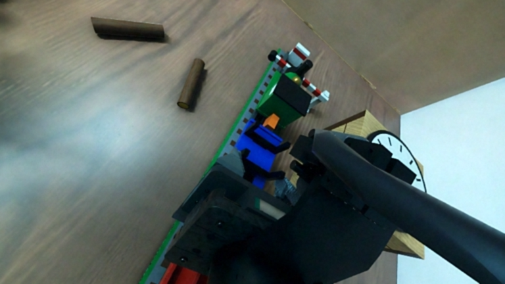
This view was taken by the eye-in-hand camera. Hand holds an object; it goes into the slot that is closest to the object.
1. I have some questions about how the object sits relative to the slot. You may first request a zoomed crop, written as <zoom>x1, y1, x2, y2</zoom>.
<zoom>210, 120, 310, 220</zoom>
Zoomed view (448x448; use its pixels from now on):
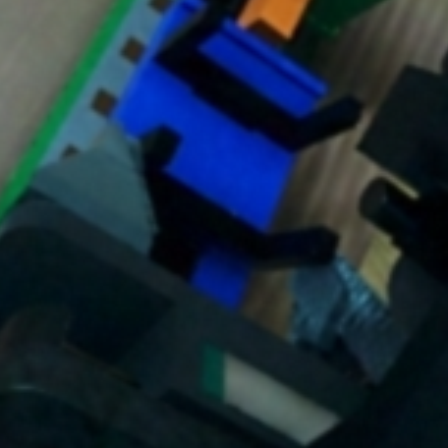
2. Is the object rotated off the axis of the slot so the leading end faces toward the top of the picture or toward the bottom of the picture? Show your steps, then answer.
Leading end at [173, 215]
30 mm back along its center line: [223, 202]
If it were straight, that would be at [223, 196]
The difference has a component of 6.0 px toward the bottom of the picture
At about 4.04 px/mm, that's 6.0 / 4.04 = 1.5 mm
Its rear end leans asin(1.5 / 30) = 3° that way, so its leading end points toward the top of the picture
Answer: up
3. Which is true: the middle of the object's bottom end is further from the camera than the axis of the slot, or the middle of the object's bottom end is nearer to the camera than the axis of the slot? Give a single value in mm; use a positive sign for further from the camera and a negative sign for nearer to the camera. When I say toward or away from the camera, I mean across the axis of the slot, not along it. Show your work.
Leading end at [173, 215], slot at [162, 247]
Gap along the axis ≈ 1.8 mm
Pushed straight in, it lands at [170, 216]
Its miss has a component of 17.2 px further from the camera
Scale that way ≈ 3.2 px/mm
Offset = 17.2 / 3.2 = 5.4 mm
Answer: 5.4
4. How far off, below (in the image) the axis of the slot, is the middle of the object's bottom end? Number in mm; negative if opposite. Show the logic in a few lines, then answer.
Leading end at [173, 215], slot at [162, 247]
Gap along the axis ≈ 1.8 mm
Pushed straight in, it lands at [170, 216]
Its miss has a component of 25.9 px toward the top of the picture
Scale that way ≈ 3.59 px/mm
Offset = 25.9 / 3.59 = 7.2 mm
Answer: -7.2
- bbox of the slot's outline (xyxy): [122, 212, 200, 281]
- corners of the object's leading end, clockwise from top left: [150, 187], [205, 221], [195, 244], [139, 210]
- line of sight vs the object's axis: 26°
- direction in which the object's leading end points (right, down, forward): [-0.44, 0.24, 0.87]
